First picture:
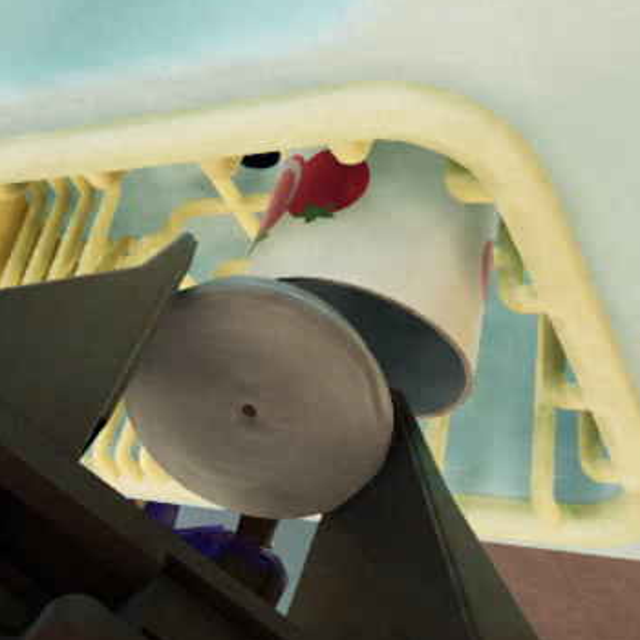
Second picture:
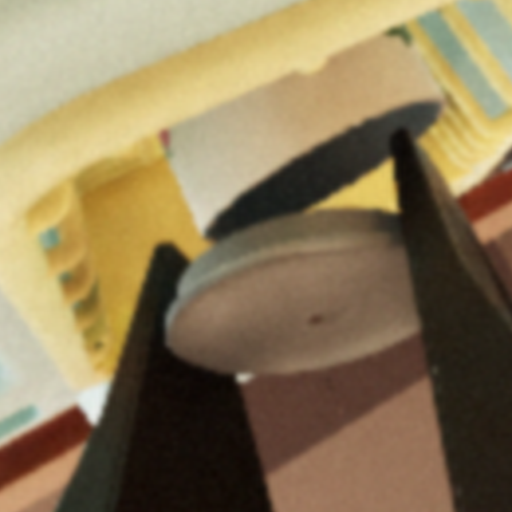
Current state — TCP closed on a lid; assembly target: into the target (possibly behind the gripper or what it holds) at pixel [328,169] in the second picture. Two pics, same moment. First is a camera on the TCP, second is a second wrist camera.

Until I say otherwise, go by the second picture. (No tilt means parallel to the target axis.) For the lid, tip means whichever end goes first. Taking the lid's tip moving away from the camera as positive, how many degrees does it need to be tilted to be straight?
-17°
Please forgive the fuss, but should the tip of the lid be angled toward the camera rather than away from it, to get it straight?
Yes
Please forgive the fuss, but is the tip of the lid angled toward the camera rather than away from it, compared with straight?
No
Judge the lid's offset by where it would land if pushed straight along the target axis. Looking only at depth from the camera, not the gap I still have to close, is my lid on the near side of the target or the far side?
It's on the far side.
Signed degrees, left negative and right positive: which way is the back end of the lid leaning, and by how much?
-15°
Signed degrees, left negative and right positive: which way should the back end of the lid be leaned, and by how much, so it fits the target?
+15°
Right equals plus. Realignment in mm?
10.1 mm
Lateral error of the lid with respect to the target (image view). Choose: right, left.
Left
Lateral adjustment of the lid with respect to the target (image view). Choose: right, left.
Right
